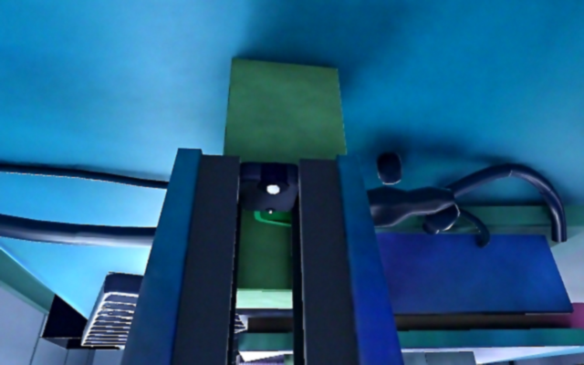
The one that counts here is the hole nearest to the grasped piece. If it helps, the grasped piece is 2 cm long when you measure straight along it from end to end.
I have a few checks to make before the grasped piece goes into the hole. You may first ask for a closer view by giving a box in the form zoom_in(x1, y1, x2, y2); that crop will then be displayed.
zoom_in(190, 110, 380, 300)
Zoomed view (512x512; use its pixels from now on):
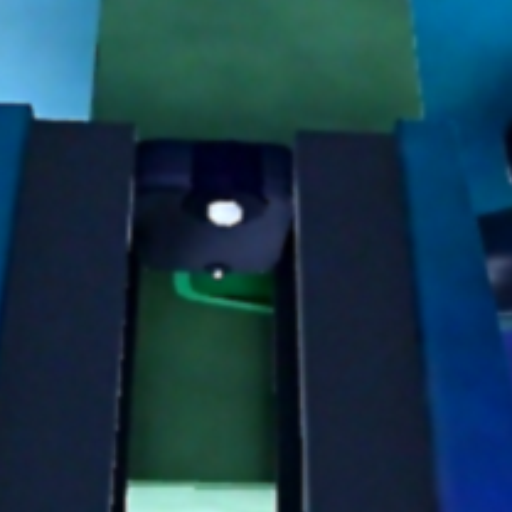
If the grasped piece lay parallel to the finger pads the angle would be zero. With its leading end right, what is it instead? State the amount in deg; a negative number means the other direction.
0
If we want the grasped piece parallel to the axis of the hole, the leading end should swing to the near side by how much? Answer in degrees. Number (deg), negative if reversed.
5
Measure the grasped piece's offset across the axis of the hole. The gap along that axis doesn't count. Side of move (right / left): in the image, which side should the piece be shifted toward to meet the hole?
Right
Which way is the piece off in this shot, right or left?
It's off to the left.
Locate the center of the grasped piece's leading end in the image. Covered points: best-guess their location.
(206, 256)
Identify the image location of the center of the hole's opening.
(268, 276)
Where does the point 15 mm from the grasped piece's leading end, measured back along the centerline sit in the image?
(213, 185)
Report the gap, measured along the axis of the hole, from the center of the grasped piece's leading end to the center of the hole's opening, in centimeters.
0.3 cm
